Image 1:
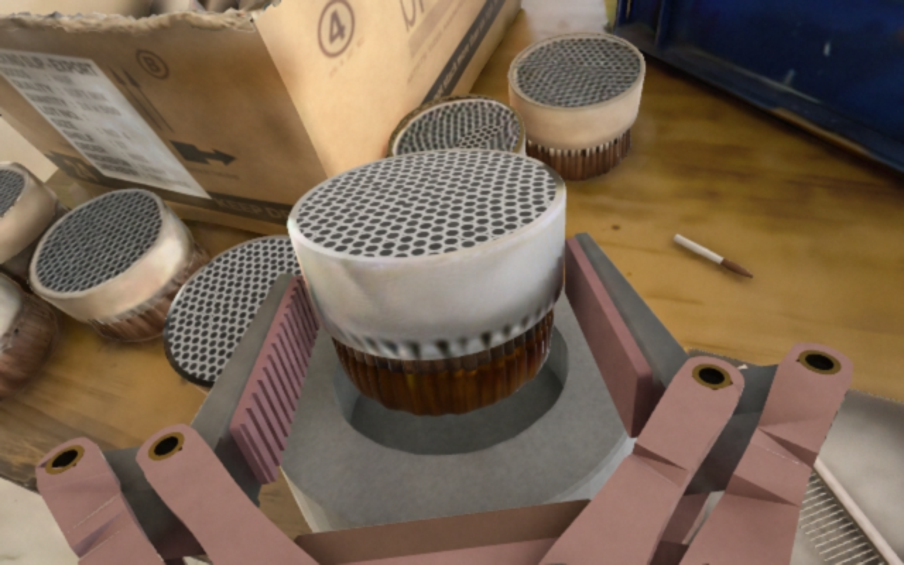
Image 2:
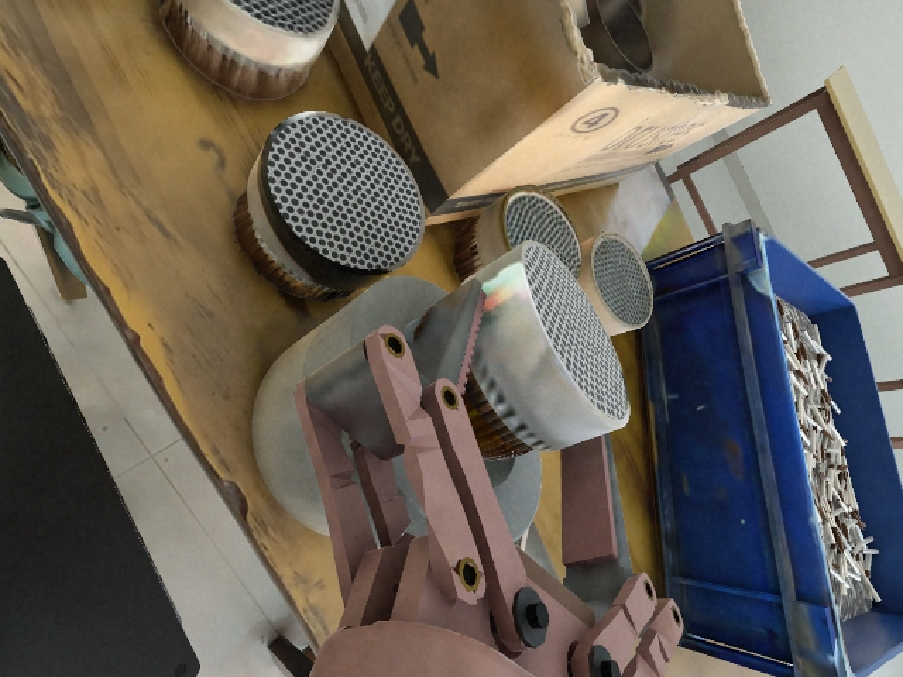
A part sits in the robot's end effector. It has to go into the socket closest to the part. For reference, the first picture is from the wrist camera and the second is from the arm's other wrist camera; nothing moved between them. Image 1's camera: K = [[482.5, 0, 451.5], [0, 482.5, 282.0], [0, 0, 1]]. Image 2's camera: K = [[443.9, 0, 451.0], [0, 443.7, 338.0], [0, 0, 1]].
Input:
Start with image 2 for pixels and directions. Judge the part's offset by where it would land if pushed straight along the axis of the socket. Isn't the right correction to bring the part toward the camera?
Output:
Yes
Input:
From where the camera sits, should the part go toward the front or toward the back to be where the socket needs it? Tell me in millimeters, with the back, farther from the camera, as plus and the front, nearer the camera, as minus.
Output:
-6.6 mm
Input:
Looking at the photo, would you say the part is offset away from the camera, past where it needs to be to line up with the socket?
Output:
Yes
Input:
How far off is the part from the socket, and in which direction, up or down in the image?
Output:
5.0 mm up
